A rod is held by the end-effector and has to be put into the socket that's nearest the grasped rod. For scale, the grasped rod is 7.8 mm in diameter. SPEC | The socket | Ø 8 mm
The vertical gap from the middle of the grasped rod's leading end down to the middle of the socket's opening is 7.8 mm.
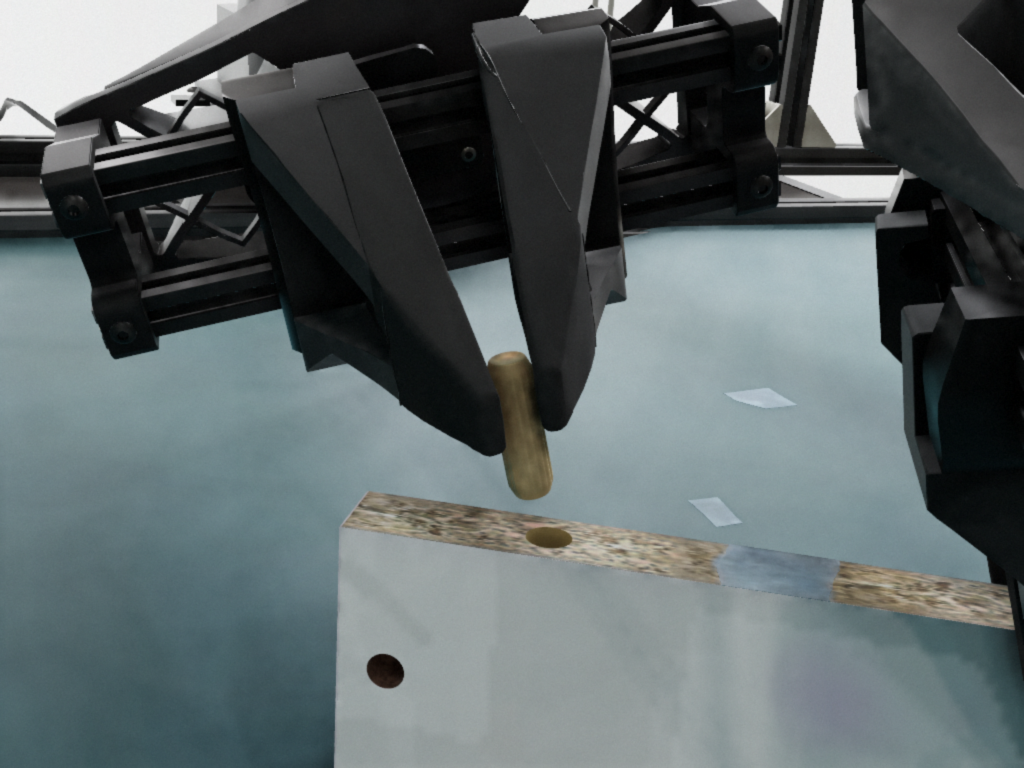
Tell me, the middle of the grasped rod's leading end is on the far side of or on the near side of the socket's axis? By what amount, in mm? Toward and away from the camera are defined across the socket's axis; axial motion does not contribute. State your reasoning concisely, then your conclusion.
Leading end at (533, 492), socket at (548, 537)
Gap along the axis ≈ 7.8 mm
Pushed straight in, it lands at (529, 533)
Its miss has a component of 2.6 px to the far side
Scale that way ≈ 2.64 px/mm
Offset = 2.6 / 2.64 = 1.0 mm
Answer: 1.0 mm to the far side
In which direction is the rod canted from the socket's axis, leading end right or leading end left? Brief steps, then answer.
Leading end at (533, 492)
20 mm back along its center line: (511, 384)
If it were straight, that would be at (543, 381)
The difference has a component of 30.9 px left
At about 6.09 px/mm, that's 30.9 / 6.09 = 5.1 mm
Its top leans asin(5.1 / 20) = 15° that way, so its leading end points right
Answer: Right
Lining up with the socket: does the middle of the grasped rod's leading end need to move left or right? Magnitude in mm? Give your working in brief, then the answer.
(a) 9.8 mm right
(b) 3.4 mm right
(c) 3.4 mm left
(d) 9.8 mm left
Leading end at (533, 492), socket at (548, 537)
Gap along the axis ≈ 7.8 mm
Pushed straight in, it lands at (529, 533)
Its miss has a component of 19.8 px left
Scale that way ≈ 5.84 px/mm
Offset = 19.8 / 5.84 = 3.4 mm
Answer: b
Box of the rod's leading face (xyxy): [512, 482, 554, 502]
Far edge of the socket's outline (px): (549, 527)
